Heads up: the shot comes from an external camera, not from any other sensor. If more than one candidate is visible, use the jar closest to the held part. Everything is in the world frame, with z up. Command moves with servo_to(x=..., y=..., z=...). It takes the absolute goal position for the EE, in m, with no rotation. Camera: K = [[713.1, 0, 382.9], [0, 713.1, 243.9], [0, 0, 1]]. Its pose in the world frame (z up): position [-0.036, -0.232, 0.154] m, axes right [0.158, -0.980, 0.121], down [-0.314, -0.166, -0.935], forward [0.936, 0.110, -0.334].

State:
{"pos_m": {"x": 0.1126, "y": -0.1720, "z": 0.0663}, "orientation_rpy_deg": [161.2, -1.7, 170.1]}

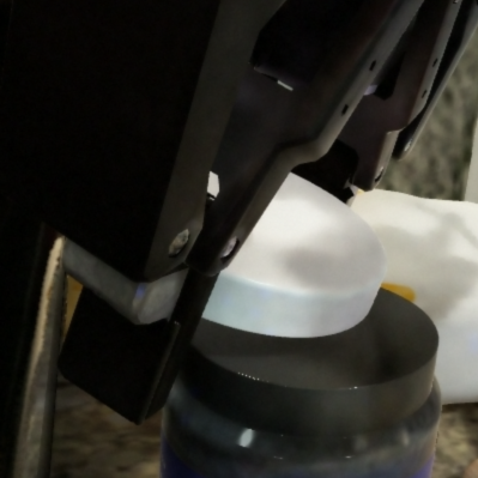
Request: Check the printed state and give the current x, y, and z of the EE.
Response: {"x": 0.1126, "y": -0.1720, "z": 0.0663}
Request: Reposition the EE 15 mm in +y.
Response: servo_to(x=0.1126, y=-0.1570, z=0.0663)
